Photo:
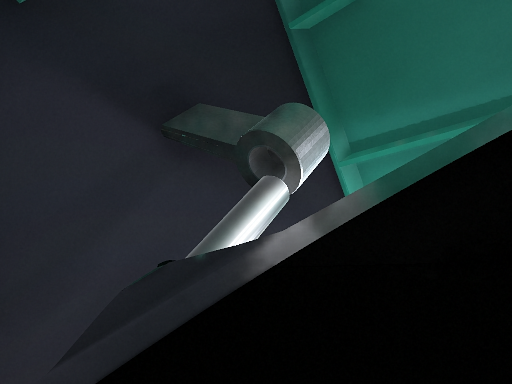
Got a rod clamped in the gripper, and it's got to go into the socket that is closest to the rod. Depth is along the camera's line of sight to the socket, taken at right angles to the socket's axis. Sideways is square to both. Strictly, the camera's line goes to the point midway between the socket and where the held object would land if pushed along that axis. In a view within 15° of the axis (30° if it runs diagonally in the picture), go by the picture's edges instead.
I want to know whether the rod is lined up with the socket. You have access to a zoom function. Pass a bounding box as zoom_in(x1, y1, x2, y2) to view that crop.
zoom_in(170, 110, 320, 260)
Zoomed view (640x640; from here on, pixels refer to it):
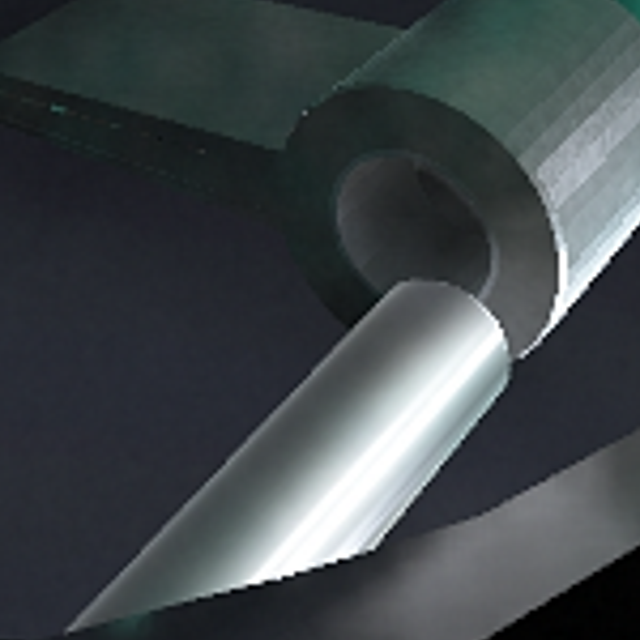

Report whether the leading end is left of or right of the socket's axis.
Right

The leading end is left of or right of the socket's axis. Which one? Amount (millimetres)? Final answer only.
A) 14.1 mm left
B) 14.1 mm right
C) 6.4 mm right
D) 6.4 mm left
C

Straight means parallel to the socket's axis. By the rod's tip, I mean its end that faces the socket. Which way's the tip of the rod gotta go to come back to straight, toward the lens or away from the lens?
Away

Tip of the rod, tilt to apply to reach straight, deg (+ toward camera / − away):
-5°

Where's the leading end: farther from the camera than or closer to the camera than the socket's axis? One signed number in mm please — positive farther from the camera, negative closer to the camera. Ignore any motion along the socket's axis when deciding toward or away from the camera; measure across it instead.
2.7

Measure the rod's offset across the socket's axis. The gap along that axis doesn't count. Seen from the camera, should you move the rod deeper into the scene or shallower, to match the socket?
Shallower
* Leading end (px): (451, 333)
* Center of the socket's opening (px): (412, 236)
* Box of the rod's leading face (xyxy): [388, 271, 516, 394]
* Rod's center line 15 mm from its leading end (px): (329, 472)
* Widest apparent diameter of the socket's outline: 176 px
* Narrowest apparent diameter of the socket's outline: 130 px
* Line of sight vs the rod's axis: 49°
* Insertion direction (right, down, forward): [0.51, -0.52, 0.69]
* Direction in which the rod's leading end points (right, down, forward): [0.53, -0.57, 0.63]
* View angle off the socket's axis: 42°
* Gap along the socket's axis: 1.3 mm
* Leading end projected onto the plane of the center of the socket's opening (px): (460, 324)
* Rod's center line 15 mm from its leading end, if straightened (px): (335, 460)
